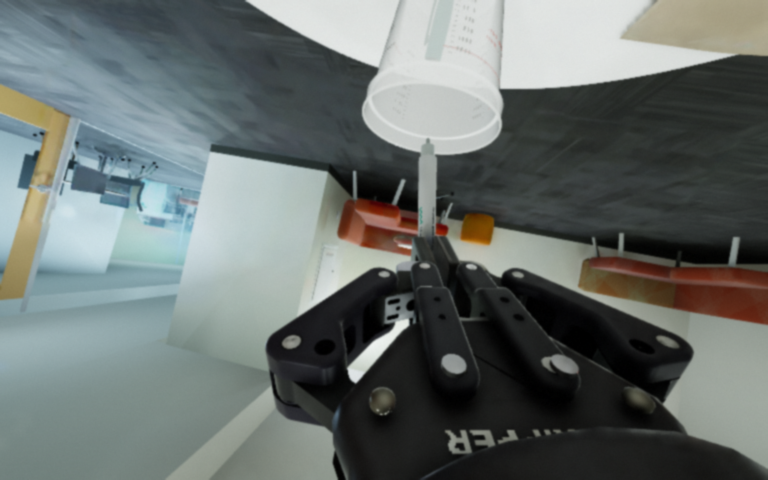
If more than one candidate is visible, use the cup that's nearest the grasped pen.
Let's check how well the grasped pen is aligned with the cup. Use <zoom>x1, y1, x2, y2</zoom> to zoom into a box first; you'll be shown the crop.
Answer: <zoom>310, 0, 600, 290</zoom>
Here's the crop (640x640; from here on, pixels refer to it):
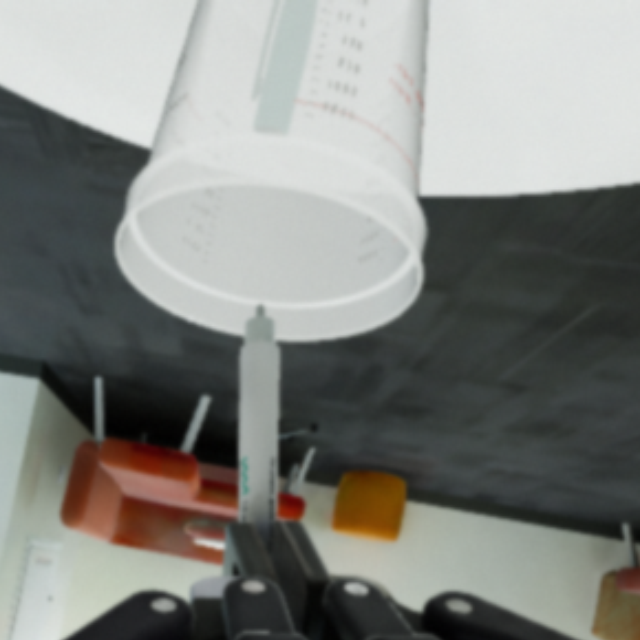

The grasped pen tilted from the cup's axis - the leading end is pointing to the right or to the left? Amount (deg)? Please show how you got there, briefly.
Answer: Leading end at [260, 304]
50 mm back along its center line: [258, 458]
If it were straight, that would be at [231, 461]
The difference has a component of 25.2 px to the right
At about 3.35 px/mm, that's 25.2 / 3.35 = 7.5 mm
Its tail end leans asin(7.5 / 50) = 9° that way, so its leading end points to the left
Final answer: 9° left

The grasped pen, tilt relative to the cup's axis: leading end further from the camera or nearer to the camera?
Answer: further

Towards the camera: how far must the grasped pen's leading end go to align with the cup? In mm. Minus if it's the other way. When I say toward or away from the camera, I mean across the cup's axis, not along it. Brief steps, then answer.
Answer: Leading end at [260, 304], cup at [261, 279]
Gap along the axis ≈ 9.1 mm
Pushed straight in, it lands at [265, 277]
Its miss has a component of 3.2 px nearer to the camera
Scale that way ≈ 1.57 px/mm
Offset = 3.2 / 1.57 = 2.0 mm
Final answer: -2.0

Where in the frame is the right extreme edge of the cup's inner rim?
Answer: [409, 301]

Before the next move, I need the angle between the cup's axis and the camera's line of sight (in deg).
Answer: 63

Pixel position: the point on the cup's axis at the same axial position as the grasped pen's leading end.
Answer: [256, 307]
